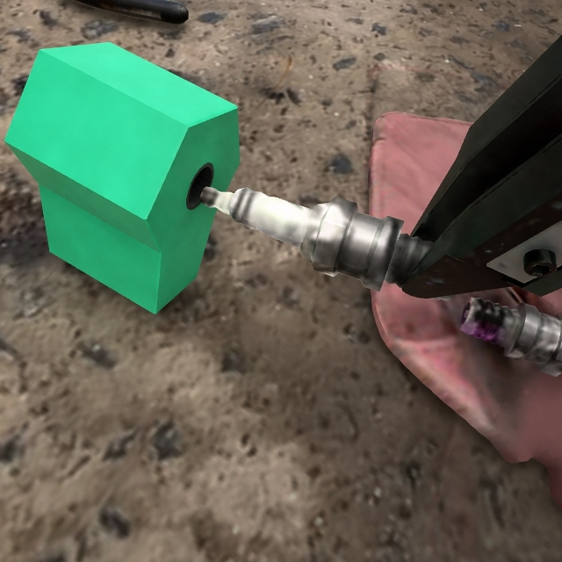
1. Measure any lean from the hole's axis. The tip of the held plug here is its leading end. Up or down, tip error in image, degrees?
Down 10°
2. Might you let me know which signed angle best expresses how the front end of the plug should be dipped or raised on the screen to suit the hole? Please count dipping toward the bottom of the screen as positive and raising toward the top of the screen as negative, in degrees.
-10°
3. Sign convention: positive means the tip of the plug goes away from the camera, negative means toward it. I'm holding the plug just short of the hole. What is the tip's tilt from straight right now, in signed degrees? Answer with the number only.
4
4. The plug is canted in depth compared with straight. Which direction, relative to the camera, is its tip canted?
Away from the camera
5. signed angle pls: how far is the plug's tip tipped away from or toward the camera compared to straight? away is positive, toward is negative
+4°
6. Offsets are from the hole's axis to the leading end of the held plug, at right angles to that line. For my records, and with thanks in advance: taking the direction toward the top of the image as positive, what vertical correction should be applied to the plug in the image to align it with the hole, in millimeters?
+1.8 mm
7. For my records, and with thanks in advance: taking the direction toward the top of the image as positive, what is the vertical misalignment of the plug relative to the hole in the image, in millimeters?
-1.8 mm
